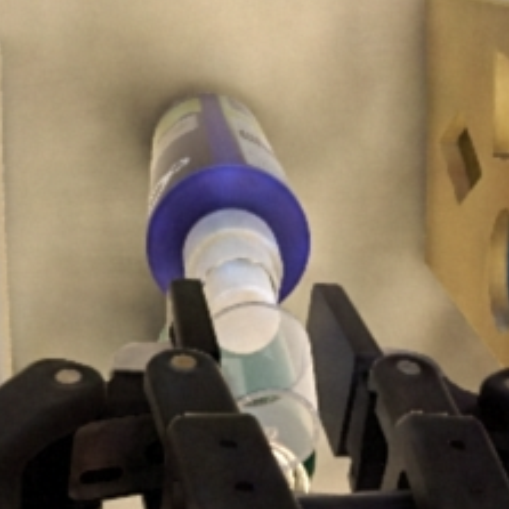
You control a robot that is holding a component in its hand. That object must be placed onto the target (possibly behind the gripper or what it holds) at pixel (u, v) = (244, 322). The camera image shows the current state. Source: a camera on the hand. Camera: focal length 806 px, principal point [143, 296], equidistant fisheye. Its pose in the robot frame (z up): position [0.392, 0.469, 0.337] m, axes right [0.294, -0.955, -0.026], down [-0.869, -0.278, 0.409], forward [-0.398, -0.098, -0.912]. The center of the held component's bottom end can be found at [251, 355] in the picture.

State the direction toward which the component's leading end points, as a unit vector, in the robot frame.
[-0.02, 0.02, -1.00]
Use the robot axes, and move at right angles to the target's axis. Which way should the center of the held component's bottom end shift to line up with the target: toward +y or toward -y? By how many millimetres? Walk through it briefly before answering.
Move to the right ≈ -0.1 mm, along [0.50, -0.86, 0.00]
Move away from the viewer ≈ 2.9 mm, along [-0.86, -0.50, 0.00]
y: -0.1 × -0.86 + 2.9 × -0.5 = -1.4 mm
So: 1.4 mm -y
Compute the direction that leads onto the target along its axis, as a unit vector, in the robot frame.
[0.00, 0.00, -1.00]
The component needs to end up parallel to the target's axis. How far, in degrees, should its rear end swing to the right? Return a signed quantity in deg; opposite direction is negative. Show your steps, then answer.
Leading end at [251, 355]
30 mm back along its center line: [269, 430]
If it were straight, that would be at [265, 432]
The difference has a component of 3.8 px to the right
At about 5.42 px/mm, that's 3.8 / 5.42 = 0.7 mm
Its rear end leans asin(0.7 / 30) = 1° that way, so its leading end points to the left
So: -1
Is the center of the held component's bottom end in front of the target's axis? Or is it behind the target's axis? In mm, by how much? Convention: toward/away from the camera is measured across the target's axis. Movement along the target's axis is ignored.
2.9 mm in front
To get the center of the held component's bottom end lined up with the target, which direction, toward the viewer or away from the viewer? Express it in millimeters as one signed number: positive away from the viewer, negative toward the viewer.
2.9
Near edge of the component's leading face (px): [240, 301]
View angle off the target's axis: 27°
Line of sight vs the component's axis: 28°
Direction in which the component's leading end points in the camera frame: [0.01, -0.40, 0.92]
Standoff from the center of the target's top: 21.9 mm
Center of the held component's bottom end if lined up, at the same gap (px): [252, 366]
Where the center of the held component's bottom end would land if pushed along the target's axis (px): [242, 312]
